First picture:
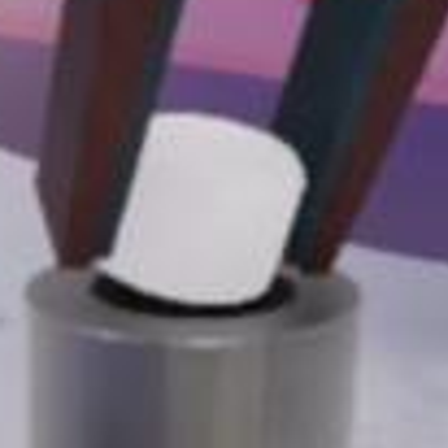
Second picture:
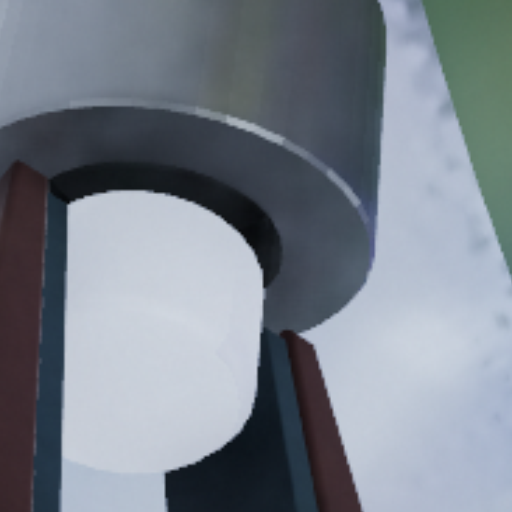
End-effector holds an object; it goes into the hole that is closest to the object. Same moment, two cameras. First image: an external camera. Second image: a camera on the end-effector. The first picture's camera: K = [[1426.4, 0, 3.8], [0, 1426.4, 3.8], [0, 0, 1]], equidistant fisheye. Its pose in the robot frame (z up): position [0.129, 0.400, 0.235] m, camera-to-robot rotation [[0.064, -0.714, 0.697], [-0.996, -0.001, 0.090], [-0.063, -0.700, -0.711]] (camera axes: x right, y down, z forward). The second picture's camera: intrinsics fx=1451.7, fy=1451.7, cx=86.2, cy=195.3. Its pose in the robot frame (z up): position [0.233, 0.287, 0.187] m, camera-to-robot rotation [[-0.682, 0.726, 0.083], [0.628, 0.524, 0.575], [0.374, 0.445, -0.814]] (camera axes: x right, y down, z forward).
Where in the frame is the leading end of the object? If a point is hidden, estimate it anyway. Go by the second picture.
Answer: [141, 283]
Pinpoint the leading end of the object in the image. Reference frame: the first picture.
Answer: [180, 258]
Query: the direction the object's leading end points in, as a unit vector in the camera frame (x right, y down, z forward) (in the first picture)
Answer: [-0.16, 0.95, 0.27]
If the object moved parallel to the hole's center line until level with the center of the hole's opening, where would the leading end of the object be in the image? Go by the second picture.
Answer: [146, 255]
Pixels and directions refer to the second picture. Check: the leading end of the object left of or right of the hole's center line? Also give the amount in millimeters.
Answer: Left, 0.4 mm
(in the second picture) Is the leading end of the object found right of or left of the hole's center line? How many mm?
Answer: Left, 0.4 mm
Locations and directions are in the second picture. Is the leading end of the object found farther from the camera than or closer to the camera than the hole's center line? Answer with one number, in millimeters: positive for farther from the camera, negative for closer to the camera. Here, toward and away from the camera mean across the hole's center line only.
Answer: +3.0
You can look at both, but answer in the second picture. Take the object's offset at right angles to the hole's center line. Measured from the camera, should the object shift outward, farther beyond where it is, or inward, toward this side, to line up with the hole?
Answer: Inward
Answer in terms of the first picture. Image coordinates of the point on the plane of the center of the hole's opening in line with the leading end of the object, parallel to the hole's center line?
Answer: [179, 283]
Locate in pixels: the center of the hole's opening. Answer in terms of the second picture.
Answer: [151, 242]
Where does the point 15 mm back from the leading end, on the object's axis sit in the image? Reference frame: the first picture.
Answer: [201, 167]
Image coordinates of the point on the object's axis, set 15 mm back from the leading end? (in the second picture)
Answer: [126, 379]
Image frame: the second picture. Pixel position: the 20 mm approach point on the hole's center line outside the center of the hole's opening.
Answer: [126, 397]
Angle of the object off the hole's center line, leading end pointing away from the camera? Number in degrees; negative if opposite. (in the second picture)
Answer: +14.6
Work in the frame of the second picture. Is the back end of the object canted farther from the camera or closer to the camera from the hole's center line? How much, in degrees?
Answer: Closer, 14.6°
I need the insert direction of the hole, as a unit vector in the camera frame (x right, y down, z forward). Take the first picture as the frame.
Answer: [0.01, 1.00, 0.09]
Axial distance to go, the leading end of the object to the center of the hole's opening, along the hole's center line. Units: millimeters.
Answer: 3.8 mm
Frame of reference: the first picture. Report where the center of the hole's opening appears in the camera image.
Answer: [193, 287]
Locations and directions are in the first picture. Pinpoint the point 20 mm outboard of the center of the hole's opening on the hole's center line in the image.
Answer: [196, 155]
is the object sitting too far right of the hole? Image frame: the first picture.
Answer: no
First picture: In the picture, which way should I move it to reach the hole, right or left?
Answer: right
